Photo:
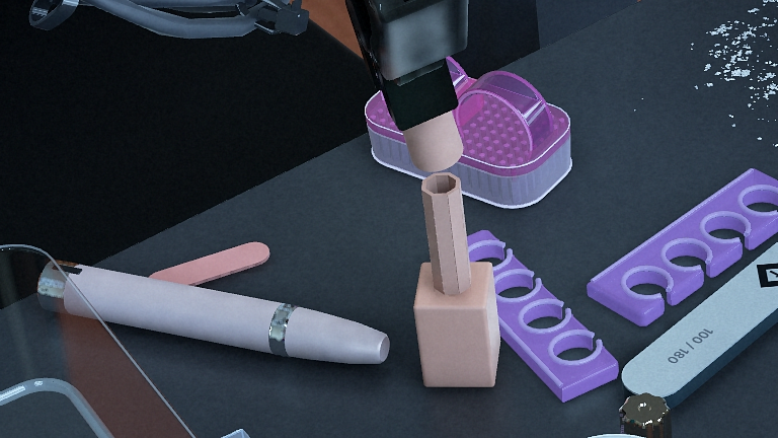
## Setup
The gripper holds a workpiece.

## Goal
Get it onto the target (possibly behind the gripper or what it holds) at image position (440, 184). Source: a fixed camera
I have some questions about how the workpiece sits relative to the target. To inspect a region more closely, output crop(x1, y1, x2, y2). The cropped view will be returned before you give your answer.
crop(350, 70, 500, 220)
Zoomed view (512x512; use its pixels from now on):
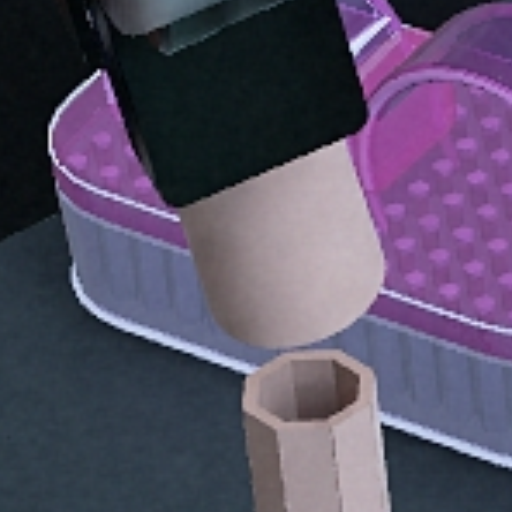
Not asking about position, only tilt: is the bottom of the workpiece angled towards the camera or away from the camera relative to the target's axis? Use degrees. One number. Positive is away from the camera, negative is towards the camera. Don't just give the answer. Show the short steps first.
Bottom at (296, 281)
10 mm back along its center line: (272, 210)
If it were straight, that would be at (286, 199)
The difference has a component of 7.6 px towards the camera
At about 6.0 px/mm, that's 7.6 / 6.0 = 1.3 mm
Its upper end leans asin(1.3 / 10) = 7° that way, so its bottom points away from the camera
=> 7
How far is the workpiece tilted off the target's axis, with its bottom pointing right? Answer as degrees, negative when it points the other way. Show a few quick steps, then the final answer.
Bottom at (296, 281)
10 mm back along its center line: (272, 210)
If it were straight, that would be at (286, 199)
The difference has a component of 15.0 px left
At about 10.26 px/mm, that's 15.0 / 10.26 = 1.5 mm
Its upper end leans asin(1.5 / 10) = 9° that way, so its bottom points right
=> 9
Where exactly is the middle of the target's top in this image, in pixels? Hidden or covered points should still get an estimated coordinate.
(308, 390)
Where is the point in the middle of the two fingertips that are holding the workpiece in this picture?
(216, 81)
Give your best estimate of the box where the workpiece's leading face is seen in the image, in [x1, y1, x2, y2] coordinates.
[207, 216, 385, 348]
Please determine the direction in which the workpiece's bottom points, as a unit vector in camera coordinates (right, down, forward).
[0.24, 0.67, 0.70]
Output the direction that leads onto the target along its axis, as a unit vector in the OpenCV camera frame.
[0.11, 0.78, 0.61]
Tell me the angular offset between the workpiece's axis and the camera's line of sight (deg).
47 degrees
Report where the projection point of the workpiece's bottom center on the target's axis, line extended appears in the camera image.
(295, 281)
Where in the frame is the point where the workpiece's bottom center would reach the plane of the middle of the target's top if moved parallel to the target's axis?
(309, 390)
